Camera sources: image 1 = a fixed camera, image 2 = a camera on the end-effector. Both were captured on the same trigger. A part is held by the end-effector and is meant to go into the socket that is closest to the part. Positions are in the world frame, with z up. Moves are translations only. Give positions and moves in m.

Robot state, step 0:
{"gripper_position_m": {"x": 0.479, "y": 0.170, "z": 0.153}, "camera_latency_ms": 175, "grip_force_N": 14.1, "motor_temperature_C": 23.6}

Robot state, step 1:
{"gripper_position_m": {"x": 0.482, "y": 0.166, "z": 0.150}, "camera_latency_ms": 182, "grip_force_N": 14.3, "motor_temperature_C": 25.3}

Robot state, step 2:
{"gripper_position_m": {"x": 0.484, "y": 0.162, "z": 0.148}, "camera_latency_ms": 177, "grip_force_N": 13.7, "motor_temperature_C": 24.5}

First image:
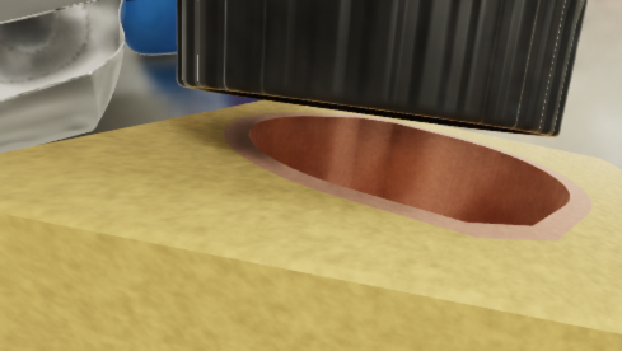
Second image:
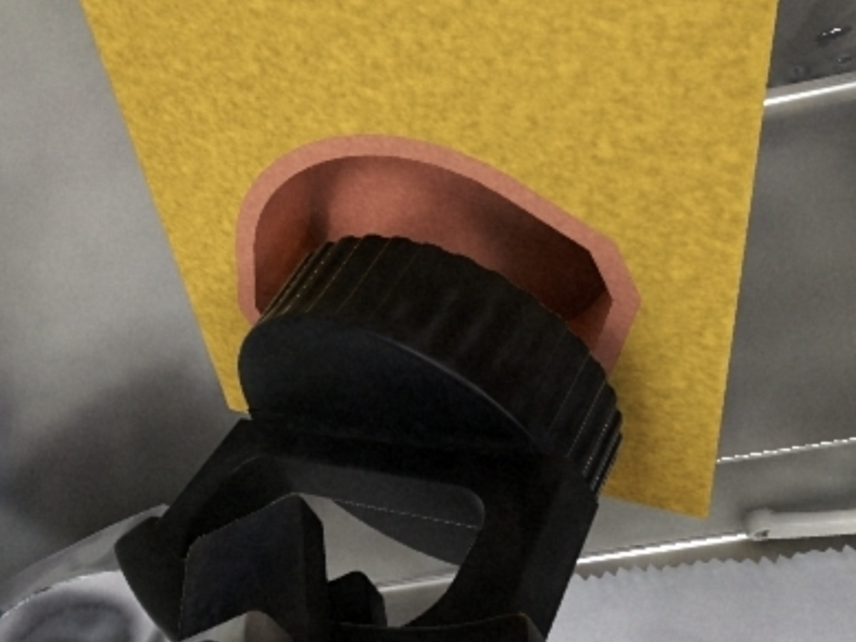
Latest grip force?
13.7 N
